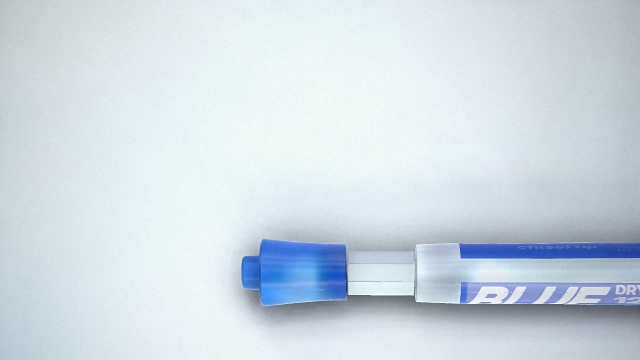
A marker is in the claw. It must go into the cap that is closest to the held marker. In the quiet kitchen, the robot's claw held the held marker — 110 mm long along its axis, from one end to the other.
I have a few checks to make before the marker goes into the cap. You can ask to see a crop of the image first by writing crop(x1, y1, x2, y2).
crop(330, 190, 500, 360)
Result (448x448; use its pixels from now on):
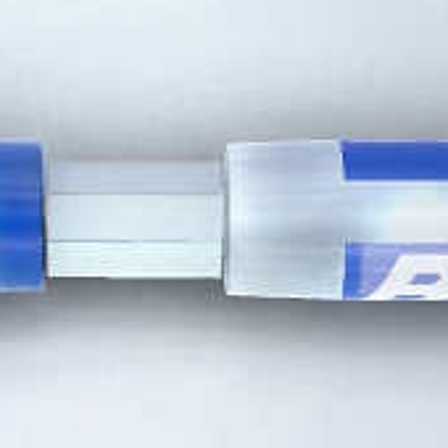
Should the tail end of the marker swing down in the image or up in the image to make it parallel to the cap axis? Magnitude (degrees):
0°
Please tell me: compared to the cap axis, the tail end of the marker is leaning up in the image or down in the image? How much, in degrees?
0°
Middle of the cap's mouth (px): [42, 215]
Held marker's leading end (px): [48, 219]
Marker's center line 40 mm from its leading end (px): [426, 220]
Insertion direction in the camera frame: [-1.00, 0.01, 0.04]
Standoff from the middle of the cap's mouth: 0.7 mm
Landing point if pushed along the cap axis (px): [42, 219]
